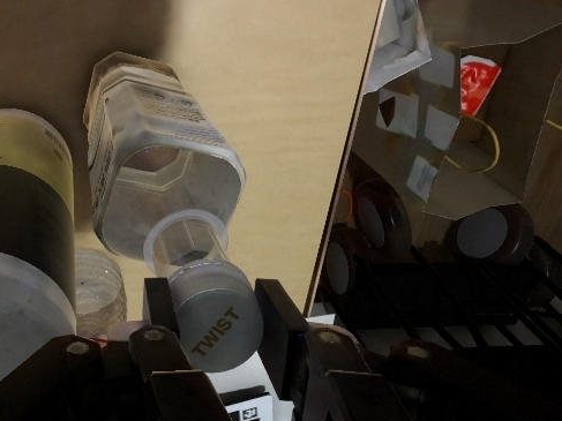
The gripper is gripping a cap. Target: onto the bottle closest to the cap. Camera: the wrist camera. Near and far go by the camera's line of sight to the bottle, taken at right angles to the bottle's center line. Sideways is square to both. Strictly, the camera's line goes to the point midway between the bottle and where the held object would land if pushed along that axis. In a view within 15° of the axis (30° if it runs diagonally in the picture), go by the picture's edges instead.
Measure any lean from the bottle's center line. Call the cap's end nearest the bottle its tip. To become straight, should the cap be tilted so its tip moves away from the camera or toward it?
It should be tilted so its tip moves toward the camera.
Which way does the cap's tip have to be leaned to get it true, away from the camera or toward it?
Toward
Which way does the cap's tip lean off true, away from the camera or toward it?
Away
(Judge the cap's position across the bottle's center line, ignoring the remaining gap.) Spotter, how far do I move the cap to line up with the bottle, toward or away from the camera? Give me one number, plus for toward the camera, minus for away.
+6 mm
